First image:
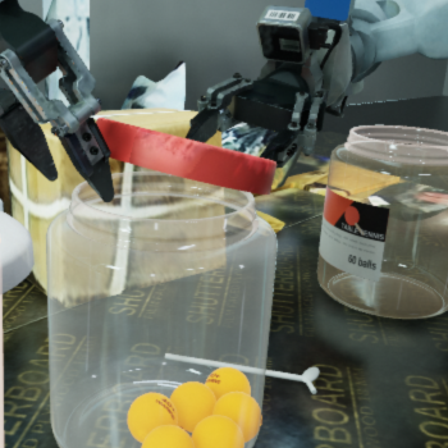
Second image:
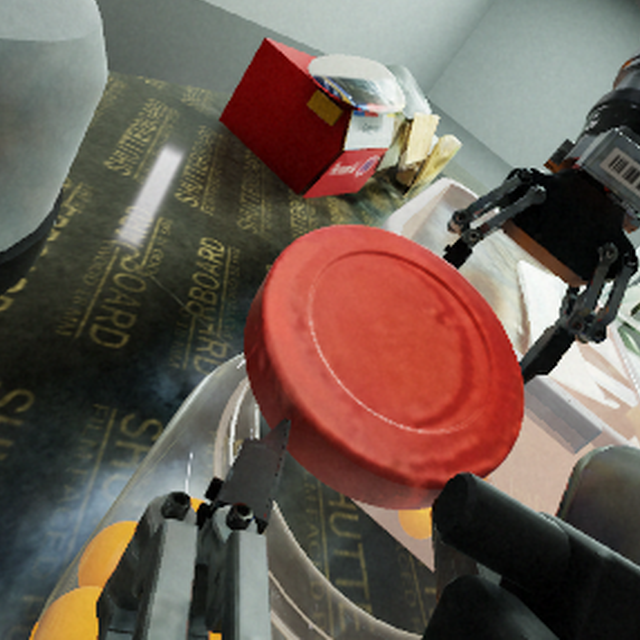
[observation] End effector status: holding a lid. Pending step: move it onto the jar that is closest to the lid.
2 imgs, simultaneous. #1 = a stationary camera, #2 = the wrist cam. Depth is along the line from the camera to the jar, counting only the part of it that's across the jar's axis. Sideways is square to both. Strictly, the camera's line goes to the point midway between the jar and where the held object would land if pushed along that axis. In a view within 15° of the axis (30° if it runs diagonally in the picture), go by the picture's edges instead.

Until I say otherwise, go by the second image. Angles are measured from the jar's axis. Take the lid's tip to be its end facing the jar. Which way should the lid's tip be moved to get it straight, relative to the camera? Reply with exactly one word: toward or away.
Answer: toward
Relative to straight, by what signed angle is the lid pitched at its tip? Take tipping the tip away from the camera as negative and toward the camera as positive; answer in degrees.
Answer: -15.8°
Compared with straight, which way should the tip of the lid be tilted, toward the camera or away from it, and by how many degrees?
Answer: Toward the camera, 15.8°
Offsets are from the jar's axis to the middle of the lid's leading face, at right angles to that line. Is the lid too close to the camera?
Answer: No.
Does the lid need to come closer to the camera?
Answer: Yes.
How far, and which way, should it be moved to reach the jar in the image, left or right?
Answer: 33 mm right
